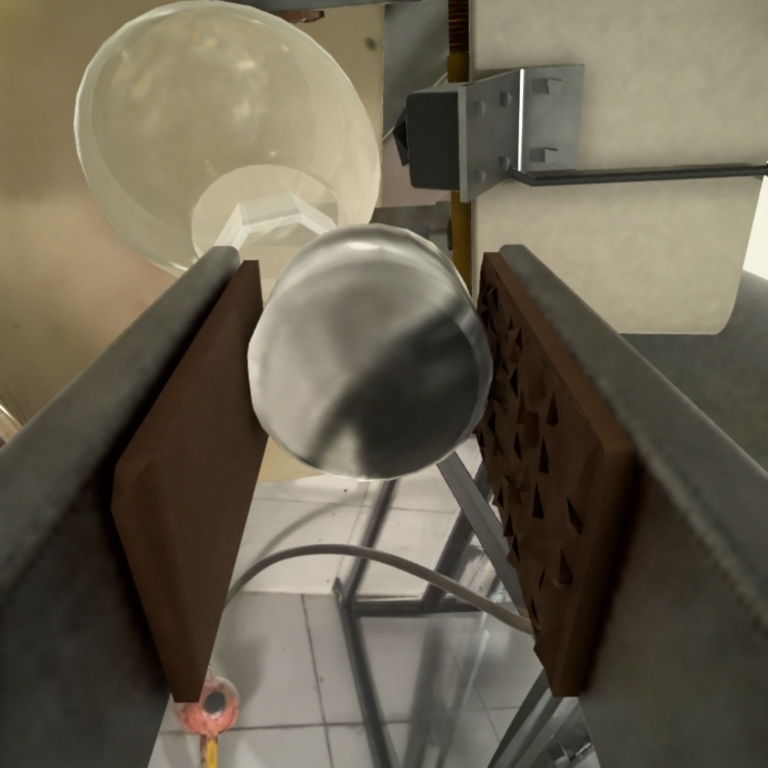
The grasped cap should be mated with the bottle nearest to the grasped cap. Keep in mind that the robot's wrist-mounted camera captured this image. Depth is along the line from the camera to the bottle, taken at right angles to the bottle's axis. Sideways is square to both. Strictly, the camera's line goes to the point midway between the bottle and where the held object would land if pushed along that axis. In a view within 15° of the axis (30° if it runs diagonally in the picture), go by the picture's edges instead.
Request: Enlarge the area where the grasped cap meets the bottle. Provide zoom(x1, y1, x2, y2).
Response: zoom(10, 140, 460, 590)
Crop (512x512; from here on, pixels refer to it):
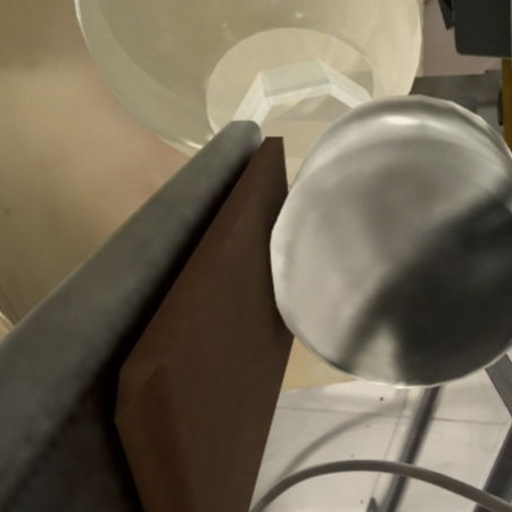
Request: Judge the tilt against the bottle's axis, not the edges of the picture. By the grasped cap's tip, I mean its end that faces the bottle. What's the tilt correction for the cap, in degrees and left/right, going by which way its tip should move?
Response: 12.2° left
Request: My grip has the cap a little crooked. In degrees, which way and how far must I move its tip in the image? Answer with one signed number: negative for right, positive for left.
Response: 12.2°
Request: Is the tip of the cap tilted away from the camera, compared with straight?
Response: Yes
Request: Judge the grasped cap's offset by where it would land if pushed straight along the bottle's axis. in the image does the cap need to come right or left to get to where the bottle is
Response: left
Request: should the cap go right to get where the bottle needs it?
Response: no
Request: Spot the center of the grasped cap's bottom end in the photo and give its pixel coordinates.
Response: [409, 210]
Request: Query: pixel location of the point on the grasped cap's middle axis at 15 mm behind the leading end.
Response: [409, 262]
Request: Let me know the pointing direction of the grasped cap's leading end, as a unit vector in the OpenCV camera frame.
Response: [-0.02, -0.47, 0.88]
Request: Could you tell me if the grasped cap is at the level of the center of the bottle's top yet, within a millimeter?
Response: no
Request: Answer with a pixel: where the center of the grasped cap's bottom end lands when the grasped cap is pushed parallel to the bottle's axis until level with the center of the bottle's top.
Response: [379, 159]
